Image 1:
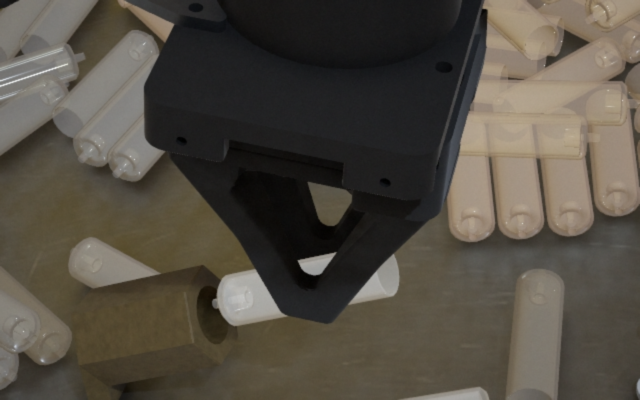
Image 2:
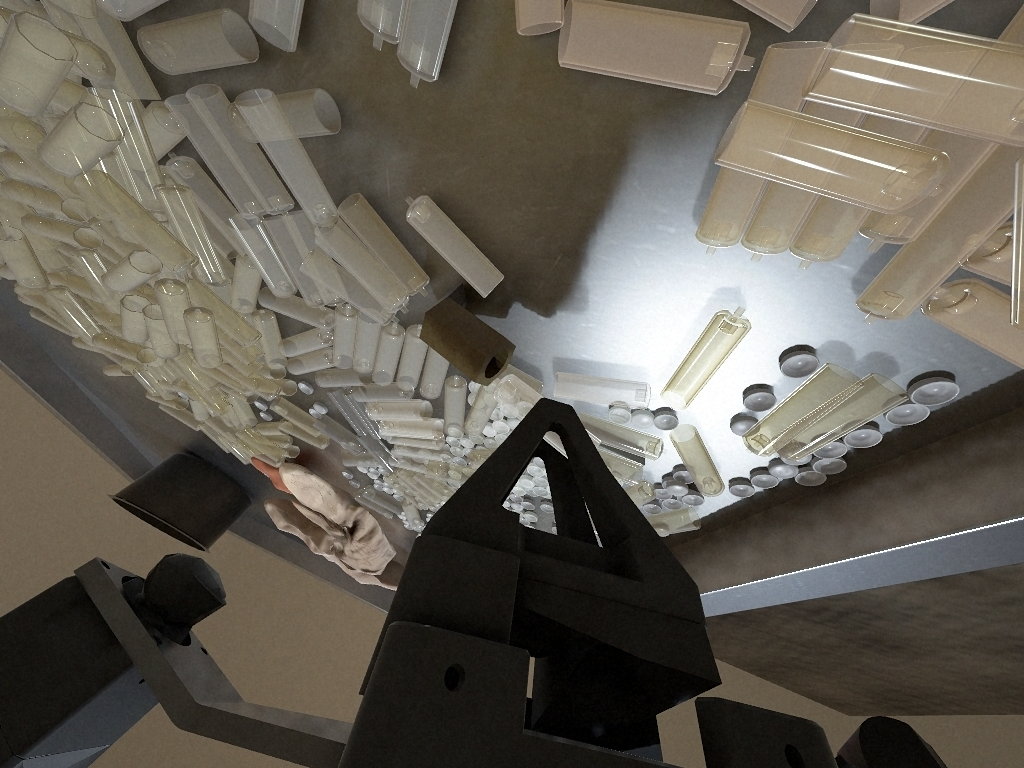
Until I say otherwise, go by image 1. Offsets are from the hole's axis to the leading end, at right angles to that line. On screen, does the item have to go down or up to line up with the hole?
Down
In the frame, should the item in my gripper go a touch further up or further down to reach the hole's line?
down
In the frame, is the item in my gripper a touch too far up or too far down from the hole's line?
up
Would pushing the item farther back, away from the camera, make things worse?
No
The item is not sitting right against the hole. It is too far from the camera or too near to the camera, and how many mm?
Too near to the camera, by 6.1 mm.
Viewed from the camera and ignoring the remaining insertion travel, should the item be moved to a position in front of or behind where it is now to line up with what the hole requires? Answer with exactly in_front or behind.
behind
